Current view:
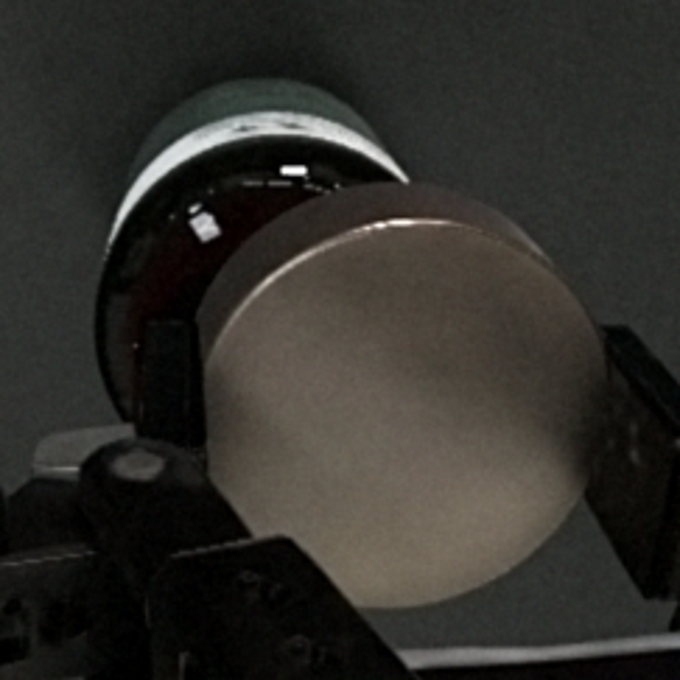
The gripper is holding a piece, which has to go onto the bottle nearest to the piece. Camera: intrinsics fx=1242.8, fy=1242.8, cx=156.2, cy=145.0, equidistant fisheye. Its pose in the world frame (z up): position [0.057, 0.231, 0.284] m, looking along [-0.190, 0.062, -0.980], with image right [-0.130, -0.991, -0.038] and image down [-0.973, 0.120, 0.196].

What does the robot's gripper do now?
Tilt the piece's tail end 3 degrees toward the camera, pivoting on its leading end. Move the piece 13.1 mm left and 4.7 mm away from the camera. Then slide it straight on.
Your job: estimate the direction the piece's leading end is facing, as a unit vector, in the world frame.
[0.04, 0.03, -1.00]
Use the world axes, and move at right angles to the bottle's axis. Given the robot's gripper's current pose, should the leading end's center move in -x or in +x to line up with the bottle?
-x
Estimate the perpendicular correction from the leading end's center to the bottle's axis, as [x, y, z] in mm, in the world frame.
[-6.6, 12.3, 0.0]
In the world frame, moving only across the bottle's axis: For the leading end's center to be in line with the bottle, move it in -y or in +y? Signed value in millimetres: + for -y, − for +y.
-12.3
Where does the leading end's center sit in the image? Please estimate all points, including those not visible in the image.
(382, 372)
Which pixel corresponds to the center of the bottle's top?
(292, 396)
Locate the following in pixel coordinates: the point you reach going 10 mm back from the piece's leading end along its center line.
(394, 403)
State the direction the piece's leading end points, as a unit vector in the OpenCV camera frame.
[0.00, -0.23, 0.97]
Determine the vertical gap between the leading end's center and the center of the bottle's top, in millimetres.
11.1 mm
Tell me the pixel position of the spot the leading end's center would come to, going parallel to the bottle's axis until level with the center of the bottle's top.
(372, 344)
